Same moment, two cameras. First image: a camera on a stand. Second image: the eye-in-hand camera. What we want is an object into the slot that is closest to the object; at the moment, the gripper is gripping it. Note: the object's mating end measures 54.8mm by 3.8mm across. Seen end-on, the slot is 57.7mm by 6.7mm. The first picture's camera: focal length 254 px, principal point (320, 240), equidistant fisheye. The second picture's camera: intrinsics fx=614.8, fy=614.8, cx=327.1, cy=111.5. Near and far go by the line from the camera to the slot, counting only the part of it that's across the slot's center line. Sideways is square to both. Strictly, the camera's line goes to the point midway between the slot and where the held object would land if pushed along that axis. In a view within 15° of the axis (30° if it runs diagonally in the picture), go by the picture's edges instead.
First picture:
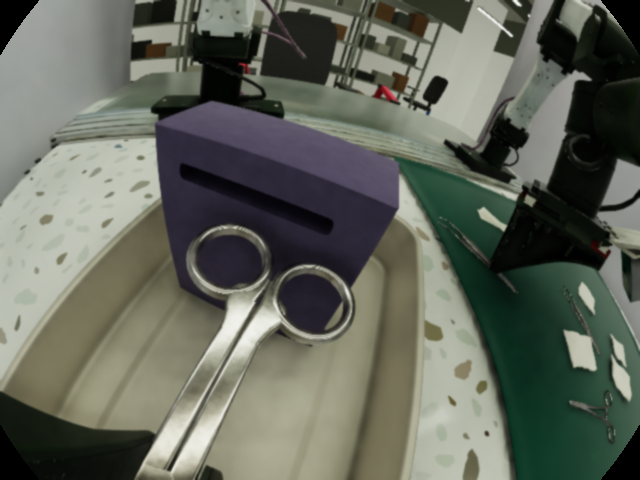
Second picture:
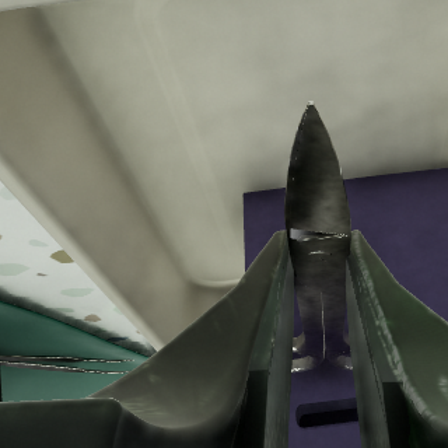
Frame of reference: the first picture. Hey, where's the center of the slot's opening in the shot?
(247, 195)
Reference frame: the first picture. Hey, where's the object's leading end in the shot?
(289, 249)
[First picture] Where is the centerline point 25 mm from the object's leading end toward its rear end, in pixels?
(255, 307)
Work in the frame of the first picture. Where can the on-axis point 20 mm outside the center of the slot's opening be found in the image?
(213, 233)
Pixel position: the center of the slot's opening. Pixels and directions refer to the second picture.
(387, 405)
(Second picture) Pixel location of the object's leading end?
(325, 367)
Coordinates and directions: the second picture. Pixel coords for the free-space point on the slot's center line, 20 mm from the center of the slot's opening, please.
(390, 390)
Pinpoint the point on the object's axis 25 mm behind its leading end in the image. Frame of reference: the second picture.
(324, 344)
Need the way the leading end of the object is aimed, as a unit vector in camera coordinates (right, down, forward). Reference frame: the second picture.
[0.01, 0.60, 0.80]
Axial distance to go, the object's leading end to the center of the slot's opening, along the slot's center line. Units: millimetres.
2.5 mm
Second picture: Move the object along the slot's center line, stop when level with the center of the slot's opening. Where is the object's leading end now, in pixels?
(326, 369)
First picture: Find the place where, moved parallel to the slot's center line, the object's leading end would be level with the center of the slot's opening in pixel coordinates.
(291, 244)
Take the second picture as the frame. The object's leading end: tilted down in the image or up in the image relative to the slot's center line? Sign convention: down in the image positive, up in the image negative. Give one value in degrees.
0.3
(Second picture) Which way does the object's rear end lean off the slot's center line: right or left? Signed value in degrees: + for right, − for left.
1.4
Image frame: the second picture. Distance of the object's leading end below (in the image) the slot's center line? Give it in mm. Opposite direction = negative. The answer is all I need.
-10.8
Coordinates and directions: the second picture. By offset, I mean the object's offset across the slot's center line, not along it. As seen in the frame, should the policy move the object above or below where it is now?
Below
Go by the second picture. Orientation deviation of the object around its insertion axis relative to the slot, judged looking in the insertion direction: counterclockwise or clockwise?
clockwise
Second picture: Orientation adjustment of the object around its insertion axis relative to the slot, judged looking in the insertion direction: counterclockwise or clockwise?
counterclockwise
